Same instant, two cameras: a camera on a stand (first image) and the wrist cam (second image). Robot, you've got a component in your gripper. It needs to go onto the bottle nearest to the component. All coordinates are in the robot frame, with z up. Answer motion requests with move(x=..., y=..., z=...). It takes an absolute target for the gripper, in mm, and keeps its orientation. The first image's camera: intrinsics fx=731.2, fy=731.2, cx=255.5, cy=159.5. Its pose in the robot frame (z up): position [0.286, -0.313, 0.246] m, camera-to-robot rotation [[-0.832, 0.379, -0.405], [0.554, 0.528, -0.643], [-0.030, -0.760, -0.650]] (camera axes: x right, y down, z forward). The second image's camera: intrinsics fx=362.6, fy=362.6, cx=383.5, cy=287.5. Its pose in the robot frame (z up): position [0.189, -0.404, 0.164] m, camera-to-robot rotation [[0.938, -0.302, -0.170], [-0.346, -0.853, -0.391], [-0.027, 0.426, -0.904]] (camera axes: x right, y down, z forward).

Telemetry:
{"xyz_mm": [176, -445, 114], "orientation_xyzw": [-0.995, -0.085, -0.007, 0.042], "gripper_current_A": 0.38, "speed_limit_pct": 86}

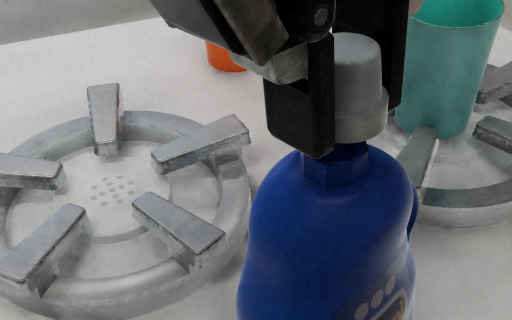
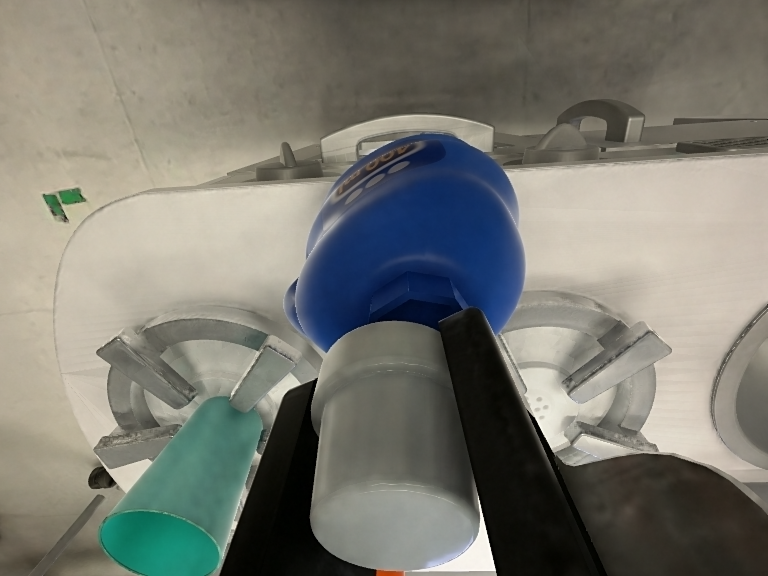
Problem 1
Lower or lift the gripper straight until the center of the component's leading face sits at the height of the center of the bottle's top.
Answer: move(x=176, y=-445, z=110)
